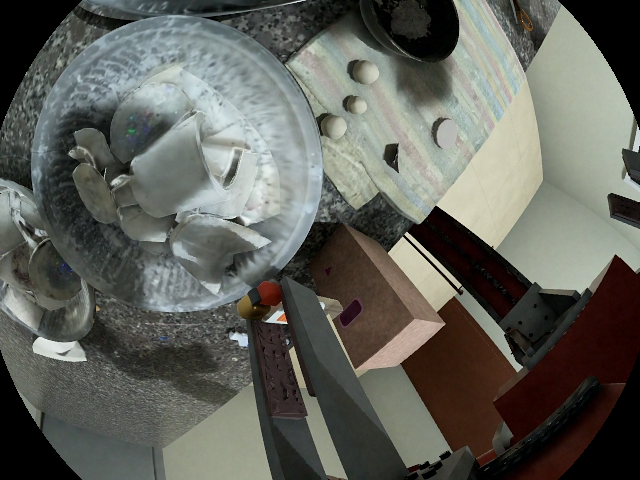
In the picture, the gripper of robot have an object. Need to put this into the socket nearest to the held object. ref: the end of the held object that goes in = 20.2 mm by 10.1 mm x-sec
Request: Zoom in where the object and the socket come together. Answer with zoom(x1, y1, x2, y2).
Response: zoom(230, 230, 420, 420)
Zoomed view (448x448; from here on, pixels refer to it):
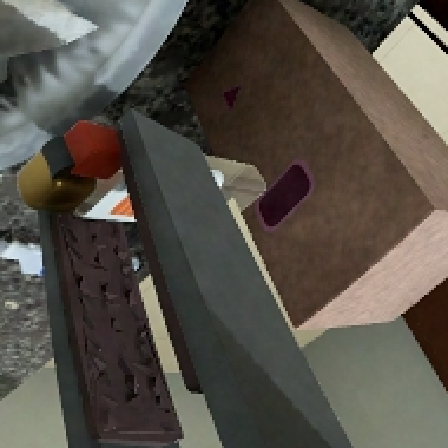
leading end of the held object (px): (239, 196)
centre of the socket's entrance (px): (283, 196)
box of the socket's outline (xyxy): [256, 160, 313, 231]
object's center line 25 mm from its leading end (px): (189, 189)
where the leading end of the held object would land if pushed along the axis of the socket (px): (283, 204)

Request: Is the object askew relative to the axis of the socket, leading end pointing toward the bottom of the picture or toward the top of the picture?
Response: up

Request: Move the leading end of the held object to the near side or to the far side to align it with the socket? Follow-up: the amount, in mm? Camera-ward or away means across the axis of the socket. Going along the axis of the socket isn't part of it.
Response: 0.5 mm to the far side

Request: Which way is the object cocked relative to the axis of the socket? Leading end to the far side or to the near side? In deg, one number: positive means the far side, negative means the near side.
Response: 18

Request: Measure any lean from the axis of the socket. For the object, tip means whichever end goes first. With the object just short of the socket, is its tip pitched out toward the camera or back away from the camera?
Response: Back away from the camera

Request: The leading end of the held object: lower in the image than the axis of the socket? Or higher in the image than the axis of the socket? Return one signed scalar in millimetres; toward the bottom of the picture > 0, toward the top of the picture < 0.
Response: 2.6

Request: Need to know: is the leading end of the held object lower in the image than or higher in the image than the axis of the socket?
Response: lower
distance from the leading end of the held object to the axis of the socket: 2.7 mm
